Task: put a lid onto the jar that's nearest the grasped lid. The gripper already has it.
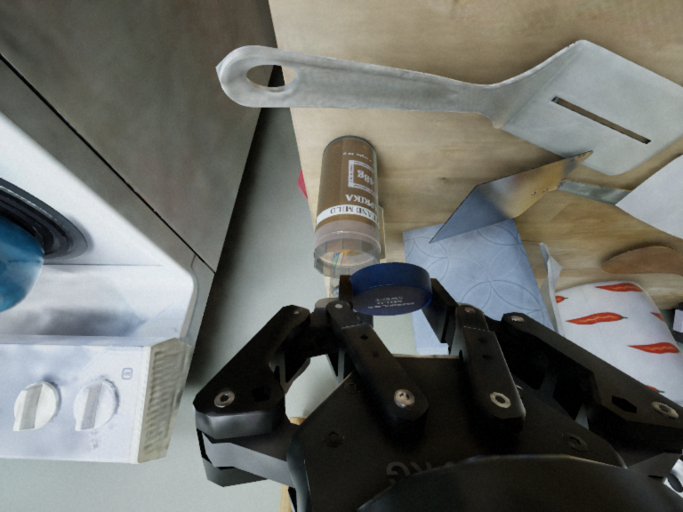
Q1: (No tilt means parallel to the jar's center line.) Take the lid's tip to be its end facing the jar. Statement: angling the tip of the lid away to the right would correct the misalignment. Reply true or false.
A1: true
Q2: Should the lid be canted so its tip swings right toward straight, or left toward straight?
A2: Right
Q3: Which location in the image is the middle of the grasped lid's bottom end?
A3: [388, 282]
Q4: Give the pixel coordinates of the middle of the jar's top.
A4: [346, 265]
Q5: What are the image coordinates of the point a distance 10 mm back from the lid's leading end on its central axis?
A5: [389, 297]
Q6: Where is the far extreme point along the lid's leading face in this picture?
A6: [386, 297]
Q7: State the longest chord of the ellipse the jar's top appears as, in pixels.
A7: 66 px
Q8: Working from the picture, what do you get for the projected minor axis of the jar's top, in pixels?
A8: 30 px
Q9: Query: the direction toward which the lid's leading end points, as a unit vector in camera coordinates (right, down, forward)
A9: [0.00, -0.85, 0.52]
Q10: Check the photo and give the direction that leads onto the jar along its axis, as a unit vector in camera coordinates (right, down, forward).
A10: [0.02, -0.87, 0.49]
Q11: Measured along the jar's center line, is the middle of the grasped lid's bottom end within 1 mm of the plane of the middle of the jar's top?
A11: No
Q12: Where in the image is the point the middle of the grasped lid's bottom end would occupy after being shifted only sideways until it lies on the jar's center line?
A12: [346, 284]
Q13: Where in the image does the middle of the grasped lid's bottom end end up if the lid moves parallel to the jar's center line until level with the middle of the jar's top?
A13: [386, 263]
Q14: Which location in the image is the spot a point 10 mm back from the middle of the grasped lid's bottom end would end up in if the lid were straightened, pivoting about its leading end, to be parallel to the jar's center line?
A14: [389, 297]
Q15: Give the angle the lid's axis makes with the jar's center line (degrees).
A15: 2°
